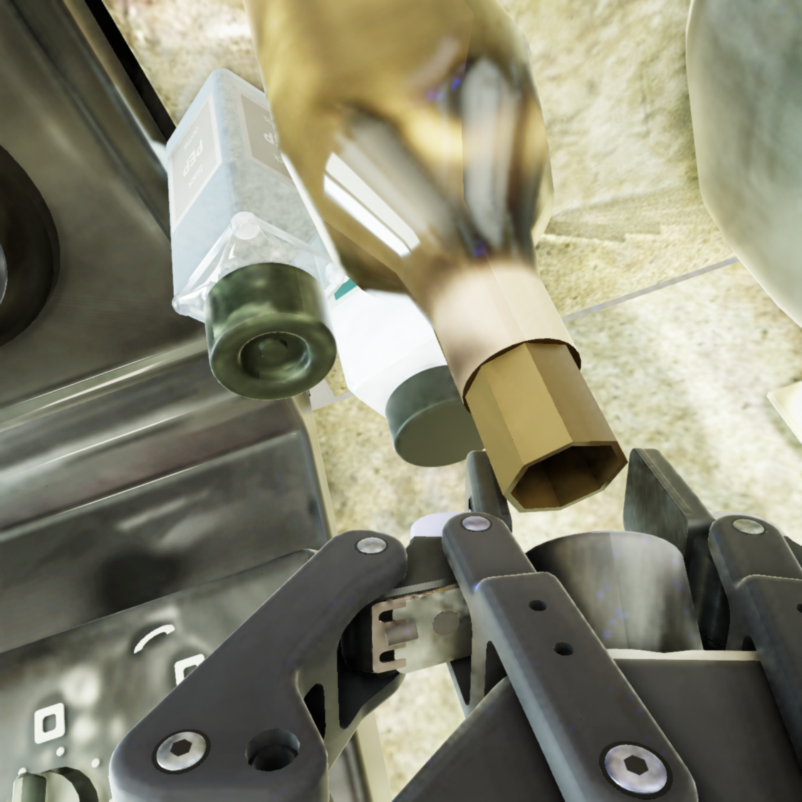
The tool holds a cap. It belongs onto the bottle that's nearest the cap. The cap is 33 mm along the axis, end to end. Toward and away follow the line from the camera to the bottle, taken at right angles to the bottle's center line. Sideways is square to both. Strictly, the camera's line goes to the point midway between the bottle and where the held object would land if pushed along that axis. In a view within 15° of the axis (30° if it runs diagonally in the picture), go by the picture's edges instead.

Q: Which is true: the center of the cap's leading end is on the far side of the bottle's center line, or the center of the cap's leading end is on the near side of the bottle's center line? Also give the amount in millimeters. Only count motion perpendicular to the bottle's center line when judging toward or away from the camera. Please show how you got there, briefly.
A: Leading end at (596, 560), bottle at (566, 478)
Gap along the axis ≈ 14.7 mm
Pushed straight on, it lands at (567, 495)
Its miss has a component of 16.2 px to the far side
Scale that way ≈ 2.27 px/mm
Offset = 16.2 / 2.27 = 7.1 mm
Answer: 7.1 mm to the far side

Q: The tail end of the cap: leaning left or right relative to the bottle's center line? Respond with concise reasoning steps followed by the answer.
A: Leading end at (596, 560)
10 mm back along its center line: (603, 612)
If it were straight, that would be at (618, 609)
The difference has a component of 14.7 px left
At about 5.55 px/mm, that's 14.7 / 5.55 = 2.6 mm
Its tail end leans asin(2.6 / 10) = 15° that way, so its leading end points right
Answer: Left

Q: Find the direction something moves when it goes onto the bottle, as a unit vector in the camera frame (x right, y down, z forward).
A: [-0.24, -0.76, 0.61]

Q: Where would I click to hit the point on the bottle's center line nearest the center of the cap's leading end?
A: (596, 544)

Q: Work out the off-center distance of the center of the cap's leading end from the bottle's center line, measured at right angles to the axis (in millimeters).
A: 7.2
